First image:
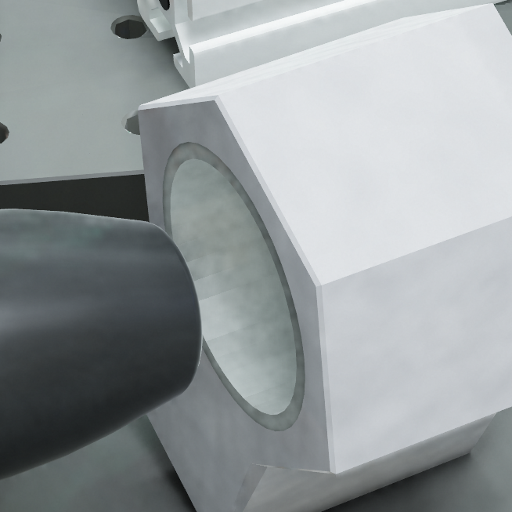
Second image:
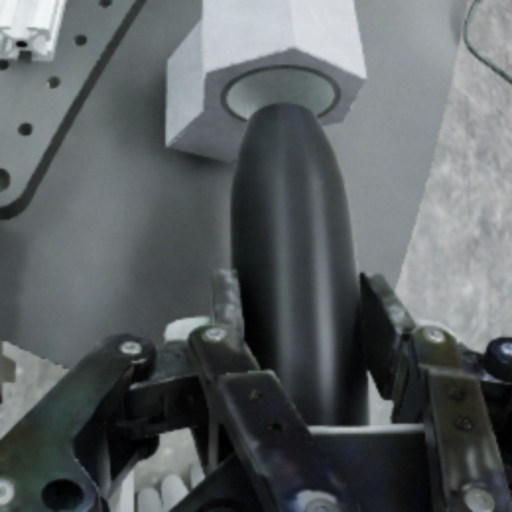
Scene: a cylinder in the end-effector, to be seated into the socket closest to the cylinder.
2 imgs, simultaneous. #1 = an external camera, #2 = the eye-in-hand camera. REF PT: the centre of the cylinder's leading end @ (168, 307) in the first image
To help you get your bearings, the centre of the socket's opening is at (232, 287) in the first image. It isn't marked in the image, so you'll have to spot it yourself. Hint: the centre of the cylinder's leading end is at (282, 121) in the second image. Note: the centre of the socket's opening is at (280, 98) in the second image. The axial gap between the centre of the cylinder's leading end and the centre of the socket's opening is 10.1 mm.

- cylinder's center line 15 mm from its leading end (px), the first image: (71, 326)
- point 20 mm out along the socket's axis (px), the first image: (106, 332)
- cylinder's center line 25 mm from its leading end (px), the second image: (287, 180)
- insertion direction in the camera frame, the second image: [0.00, -0.99, 0.15]
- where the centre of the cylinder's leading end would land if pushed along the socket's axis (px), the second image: (280, 97)
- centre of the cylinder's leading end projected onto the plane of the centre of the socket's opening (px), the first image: (231, 284)
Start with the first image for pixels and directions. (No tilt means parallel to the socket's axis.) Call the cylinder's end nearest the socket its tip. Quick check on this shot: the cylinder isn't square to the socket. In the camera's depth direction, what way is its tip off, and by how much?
Away from the camera, 5°
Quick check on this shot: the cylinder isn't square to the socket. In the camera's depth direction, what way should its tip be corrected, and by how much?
Toward the camera, 5°
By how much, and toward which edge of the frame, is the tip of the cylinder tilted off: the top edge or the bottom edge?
8° toward the bottom edge
